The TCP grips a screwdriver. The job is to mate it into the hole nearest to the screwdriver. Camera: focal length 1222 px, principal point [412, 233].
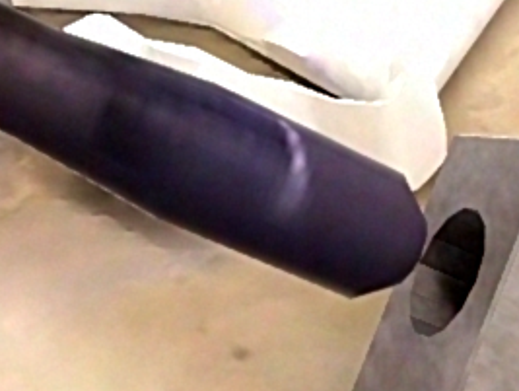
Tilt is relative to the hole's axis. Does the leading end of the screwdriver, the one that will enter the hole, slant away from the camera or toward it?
away

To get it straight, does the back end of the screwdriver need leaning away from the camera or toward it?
Away from the camera

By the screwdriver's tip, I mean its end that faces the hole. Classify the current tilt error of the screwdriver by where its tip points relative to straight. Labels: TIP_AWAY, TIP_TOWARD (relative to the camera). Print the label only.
TIP_AWAY
